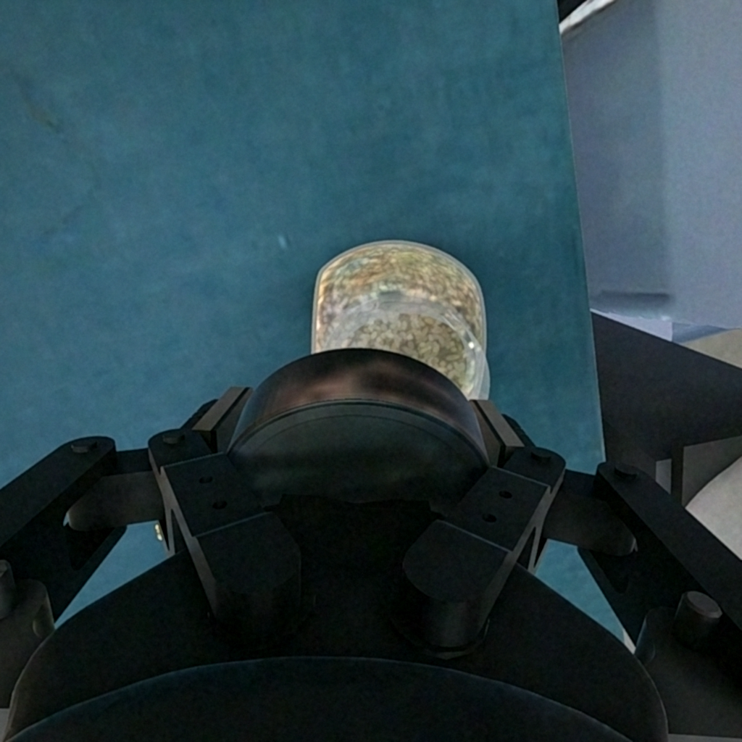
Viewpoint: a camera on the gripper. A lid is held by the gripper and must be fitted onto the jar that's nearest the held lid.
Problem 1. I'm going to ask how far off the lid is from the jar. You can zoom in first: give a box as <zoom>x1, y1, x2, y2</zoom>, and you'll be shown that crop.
<zoom>220, 200, 610, 590</zoom>
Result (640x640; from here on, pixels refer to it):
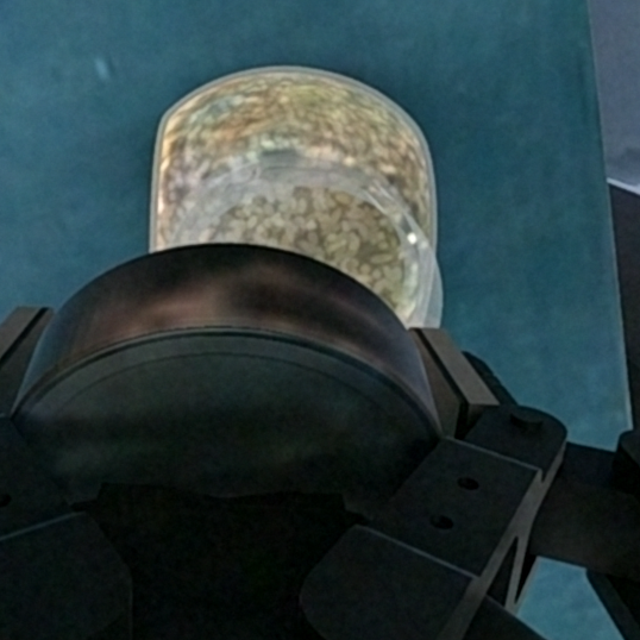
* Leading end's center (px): (228, 407)
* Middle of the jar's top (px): (301, 312)
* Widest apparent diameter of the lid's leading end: 394 px
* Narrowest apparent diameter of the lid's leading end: 290 px
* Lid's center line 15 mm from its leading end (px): (225, 478)
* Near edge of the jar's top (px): (286, 171)
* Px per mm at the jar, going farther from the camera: 4.3
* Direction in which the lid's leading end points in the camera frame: [0.01, -0.55, 0.83]
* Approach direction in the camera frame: [-0.02, -0.33, 0.94]
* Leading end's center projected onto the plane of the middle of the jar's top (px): (228, 327)
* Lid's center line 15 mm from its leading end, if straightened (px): (227, 458)
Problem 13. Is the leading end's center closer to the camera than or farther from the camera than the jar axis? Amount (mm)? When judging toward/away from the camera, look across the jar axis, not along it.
Farther, 2 mm
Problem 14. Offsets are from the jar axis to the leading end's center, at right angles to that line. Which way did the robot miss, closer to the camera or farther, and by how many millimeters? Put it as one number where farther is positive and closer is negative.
+2 mm
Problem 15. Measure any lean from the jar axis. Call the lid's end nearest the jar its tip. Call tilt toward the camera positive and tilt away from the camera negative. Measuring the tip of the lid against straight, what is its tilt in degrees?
+14°
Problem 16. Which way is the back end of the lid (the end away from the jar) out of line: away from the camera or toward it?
Away from the camera
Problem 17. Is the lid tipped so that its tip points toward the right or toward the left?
Its tip points toward the right.
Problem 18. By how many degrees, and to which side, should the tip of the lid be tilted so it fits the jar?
4° to the left
